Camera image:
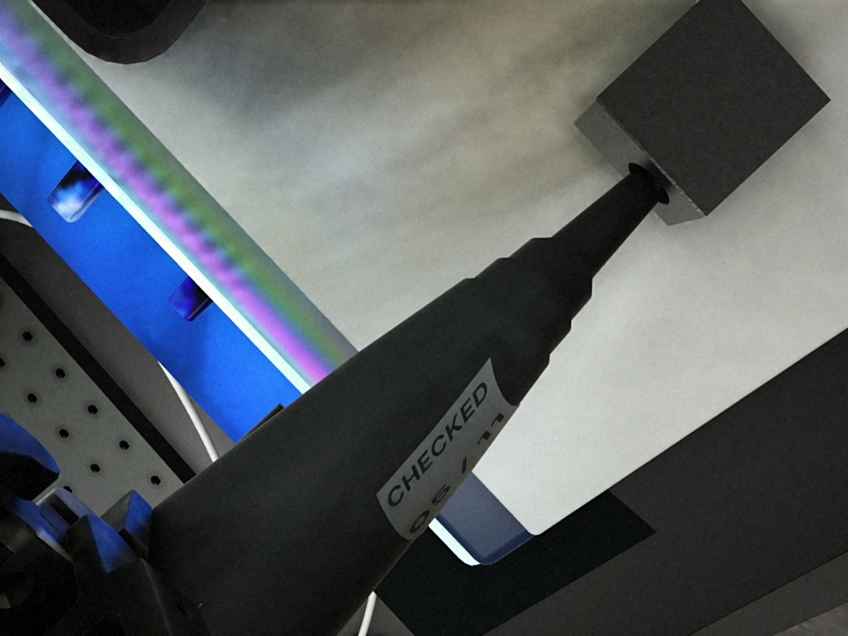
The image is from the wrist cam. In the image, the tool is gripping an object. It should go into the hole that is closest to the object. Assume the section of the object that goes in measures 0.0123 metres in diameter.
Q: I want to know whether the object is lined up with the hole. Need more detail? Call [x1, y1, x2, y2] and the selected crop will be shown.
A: [530, 110, 720, 300]
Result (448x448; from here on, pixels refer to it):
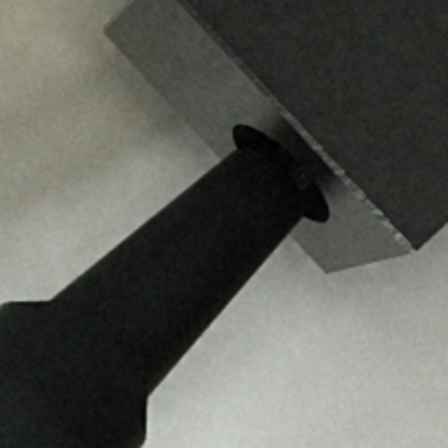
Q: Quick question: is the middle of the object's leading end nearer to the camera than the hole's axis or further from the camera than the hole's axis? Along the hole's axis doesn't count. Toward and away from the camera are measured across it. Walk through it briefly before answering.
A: Leading end at (265, 186), hole at (280, 173)
Gap along the axis ≈ 1.4 mm
Pushed straight in, it lands at (275, 176)
Its miss has a component of 5.5 px further from the camera
Scale that way ≈ 2.95 px/mm
Offset = 5.5 / 2.95 = 1.9 mm
Answer: further
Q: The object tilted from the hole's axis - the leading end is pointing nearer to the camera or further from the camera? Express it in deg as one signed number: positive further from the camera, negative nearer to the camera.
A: 12
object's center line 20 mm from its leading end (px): (134, 312)
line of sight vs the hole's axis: 73 degrees
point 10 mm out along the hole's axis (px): (208, 241)
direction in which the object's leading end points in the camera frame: [0.72, -0.67, 0.19]
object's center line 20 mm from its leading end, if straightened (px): (123, 319)
